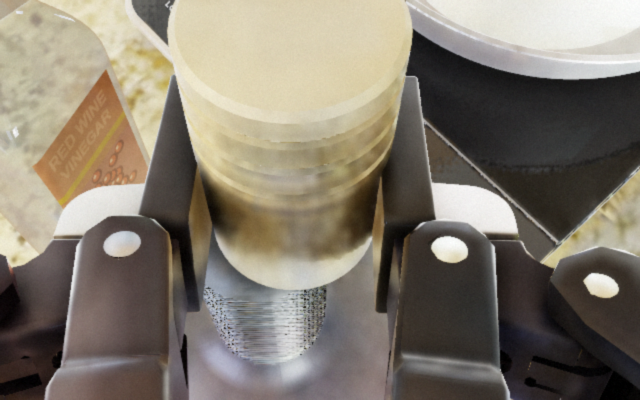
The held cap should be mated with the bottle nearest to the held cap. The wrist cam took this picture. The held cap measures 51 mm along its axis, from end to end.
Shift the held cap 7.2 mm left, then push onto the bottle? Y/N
No. Swing the held cap's tail end 6° closer to the camera, pivoting on its bottom. Then make that move, and guide it straight on.
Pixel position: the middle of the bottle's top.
[256, 227]
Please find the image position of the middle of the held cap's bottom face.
[294, 215]
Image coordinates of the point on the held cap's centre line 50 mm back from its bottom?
[290, 25]
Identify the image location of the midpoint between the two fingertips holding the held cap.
[295, 120]
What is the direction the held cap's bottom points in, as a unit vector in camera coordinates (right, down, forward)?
[-0.02, 0.50, 0.86]
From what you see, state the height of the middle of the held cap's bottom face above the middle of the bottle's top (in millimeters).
4.1 mm
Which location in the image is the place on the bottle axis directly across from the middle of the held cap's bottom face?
[255, 218]
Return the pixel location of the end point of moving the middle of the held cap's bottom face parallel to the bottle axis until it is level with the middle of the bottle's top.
[294, 224]
